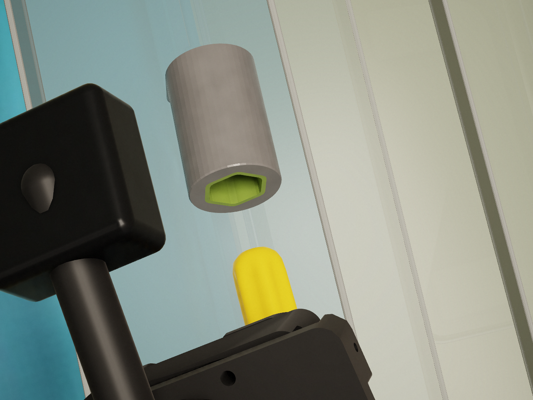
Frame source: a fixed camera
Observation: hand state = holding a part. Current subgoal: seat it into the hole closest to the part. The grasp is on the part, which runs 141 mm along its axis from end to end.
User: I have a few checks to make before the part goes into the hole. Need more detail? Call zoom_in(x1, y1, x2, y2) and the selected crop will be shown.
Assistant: zoom_in(140, 100, 350, 310)
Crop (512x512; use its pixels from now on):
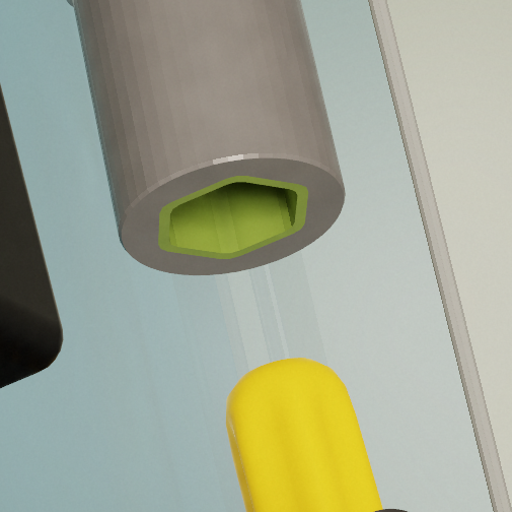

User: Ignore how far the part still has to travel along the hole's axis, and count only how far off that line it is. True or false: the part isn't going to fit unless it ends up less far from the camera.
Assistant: False

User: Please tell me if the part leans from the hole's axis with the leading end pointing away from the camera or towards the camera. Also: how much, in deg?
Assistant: Towards, 6°

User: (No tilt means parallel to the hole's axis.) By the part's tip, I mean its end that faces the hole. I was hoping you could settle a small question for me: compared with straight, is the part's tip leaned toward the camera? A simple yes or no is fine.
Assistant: Yes

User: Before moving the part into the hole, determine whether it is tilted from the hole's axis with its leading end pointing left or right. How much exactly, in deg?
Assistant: Left, 3°

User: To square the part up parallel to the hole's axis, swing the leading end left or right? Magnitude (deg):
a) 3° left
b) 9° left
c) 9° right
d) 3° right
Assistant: d

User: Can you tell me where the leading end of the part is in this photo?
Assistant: (276, 369)

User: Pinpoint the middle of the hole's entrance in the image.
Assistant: (233, 218)

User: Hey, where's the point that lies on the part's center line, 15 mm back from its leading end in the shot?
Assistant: (303, 471)

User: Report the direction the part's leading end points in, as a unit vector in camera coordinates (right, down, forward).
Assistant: [-0.25, -0.89, 0.38]

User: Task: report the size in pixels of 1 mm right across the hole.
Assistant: 7.2

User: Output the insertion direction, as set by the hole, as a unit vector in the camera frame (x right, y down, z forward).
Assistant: [-0.19, -0.86, 0.47]

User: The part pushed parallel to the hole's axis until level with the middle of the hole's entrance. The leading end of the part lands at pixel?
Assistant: (241, 211)

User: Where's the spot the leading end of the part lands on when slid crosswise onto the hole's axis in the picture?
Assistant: (266, 376)
